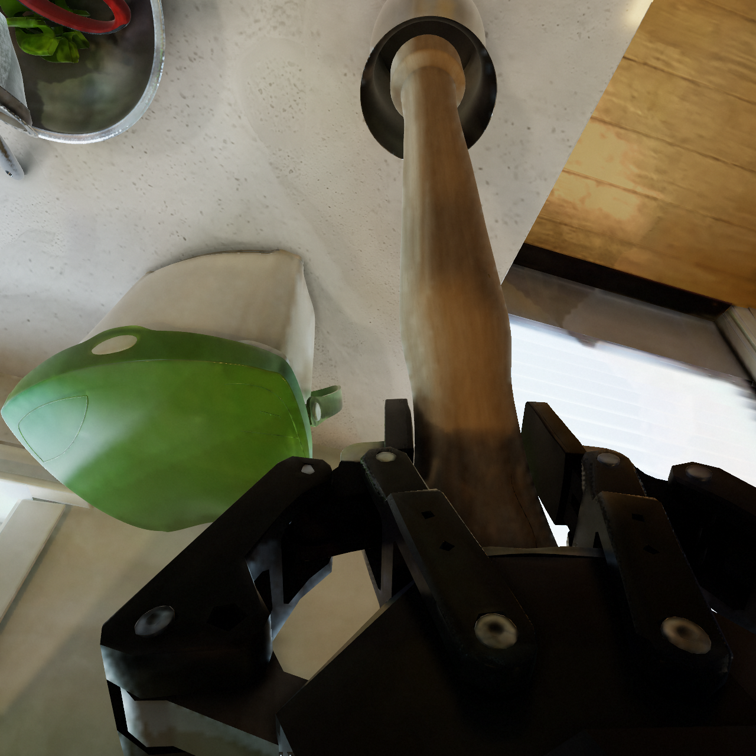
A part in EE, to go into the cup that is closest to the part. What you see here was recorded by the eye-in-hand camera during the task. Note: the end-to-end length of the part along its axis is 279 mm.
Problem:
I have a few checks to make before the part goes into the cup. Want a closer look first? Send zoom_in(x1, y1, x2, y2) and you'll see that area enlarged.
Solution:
zoom_in(260, 0, 610, 350)
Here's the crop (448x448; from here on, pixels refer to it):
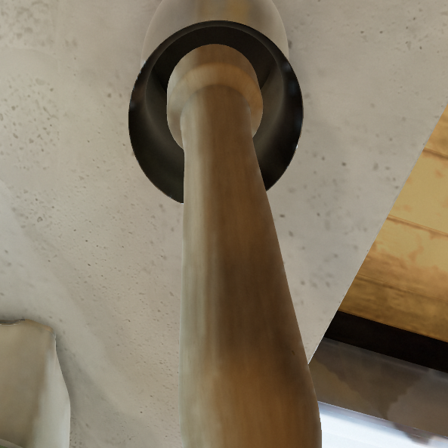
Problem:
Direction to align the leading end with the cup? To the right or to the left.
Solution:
Right
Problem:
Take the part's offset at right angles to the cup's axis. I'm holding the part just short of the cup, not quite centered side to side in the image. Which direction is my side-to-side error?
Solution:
Leftward.
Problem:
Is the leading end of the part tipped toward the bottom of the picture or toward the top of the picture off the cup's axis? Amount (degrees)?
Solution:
12° up
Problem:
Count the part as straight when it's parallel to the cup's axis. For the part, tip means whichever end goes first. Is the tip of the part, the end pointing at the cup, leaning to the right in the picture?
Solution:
No
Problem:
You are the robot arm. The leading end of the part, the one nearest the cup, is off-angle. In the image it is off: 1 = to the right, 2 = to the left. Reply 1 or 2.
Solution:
2
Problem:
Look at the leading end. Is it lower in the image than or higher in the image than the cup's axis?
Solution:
Higher
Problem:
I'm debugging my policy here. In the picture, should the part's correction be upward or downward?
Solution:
Downward
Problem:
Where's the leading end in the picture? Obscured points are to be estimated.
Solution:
(211, 92)
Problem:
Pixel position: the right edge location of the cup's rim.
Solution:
(301, 124)
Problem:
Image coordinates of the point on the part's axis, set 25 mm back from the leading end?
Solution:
(215, 121)
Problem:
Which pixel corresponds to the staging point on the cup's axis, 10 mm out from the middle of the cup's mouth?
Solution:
(215, 129)
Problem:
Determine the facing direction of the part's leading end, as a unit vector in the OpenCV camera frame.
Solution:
[0.00, -0.82, 0.57]
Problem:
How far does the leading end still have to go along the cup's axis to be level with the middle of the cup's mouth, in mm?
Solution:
10.2 mm
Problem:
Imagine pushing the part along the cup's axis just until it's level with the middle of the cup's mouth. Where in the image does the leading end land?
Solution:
(212, 86)
